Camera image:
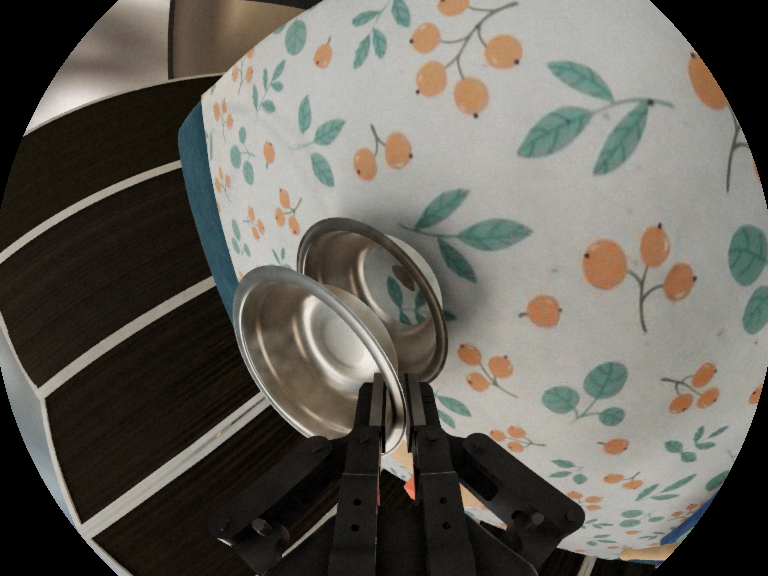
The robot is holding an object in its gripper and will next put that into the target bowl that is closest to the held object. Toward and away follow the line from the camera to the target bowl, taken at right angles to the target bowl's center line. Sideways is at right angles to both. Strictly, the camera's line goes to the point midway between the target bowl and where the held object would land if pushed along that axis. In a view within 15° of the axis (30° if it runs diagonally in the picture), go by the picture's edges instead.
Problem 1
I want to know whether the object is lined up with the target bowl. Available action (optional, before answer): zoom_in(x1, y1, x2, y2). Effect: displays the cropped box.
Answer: zoom_in(230, 190, 570, 530)
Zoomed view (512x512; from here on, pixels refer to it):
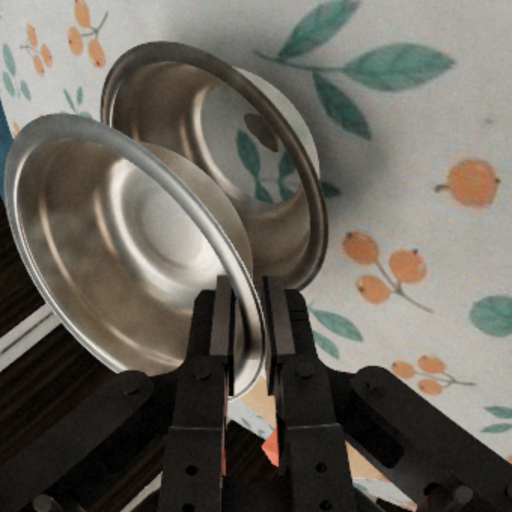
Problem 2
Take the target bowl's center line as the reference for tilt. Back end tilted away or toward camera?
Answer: toward
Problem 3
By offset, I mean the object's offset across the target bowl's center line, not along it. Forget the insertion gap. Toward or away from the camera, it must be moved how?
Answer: Toward the camera
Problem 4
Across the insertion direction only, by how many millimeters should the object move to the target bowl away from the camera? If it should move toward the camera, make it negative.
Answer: -12.7 mm
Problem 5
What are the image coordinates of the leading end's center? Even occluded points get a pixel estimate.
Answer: [173, 228]
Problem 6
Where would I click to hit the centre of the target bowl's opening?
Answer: [193, 187]
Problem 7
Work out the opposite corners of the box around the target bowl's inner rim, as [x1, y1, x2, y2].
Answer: [109, 60, 312, 289]
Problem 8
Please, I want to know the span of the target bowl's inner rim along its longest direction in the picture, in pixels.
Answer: 265
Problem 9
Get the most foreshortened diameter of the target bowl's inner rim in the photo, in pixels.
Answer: 155
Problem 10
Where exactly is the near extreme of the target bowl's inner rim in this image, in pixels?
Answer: [269, 122]
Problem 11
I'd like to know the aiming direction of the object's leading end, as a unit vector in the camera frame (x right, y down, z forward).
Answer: [0.47, -0.33, 0.82]
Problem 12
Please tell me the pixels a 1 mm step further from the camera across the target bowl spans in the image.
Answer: 1.2
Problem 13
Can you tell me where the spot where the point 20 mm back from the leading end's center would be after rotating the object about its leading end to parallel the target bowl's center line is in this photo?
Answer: [141, 254]
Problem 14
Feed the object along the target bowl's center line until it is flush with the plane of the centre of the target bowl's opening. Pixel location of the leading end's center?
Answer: [193, 211]
